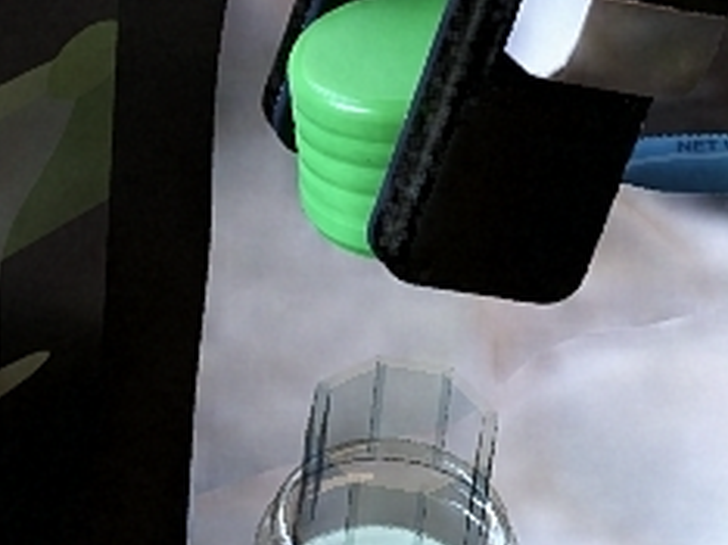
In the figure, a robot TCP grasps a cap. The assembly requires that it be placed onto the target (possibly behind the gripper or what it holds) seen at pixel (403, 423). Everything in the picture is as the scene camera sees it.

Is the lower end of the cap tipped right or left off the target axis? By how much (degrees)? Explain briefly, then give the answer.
Lower end at (429, 198)
10 mm back along its center line: (421, 112)
If it were straight, that would be at (438, 123)
The difference has a component of 18.3 px left
At about 10.13 px/mm, that's 18.3 / 10.13 = 1.8 mm
Its rear end leans asin(1.8 / 10) = 10° that way, so its lower end points right
Answer: Right, 10°
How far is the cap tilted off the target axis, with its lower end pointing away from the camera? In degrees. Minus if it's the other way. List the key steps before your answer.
If it were straight, the cap would be seen about 48° from end-on
It's seen about 59° from end-on
Its rear end leans 59 - 48 = 11° away from the camera, so its lower end points toward the camera
Answer: -11
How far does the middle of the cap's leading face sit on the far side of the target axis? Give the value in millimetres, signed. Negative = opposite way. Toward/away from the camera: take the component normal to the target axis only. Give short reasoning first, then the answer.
Lower end at (429, 198), target at (403, 423)
Gap along the axis ≈ 26.7 mm
Pushed straight on, it lands at (408, 388)
Its miss has a component of 35.5 px away from the camera
Scale that way ≈ 6.78 px/mm
Offset = 35.5 / 6.78 = 5.2 mm
Answer: 5.2
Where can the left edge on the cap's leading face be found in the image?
(302, 203)
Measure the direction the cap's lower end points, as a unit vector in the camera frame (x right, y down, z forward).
[0.05, 0.81, 0.59]
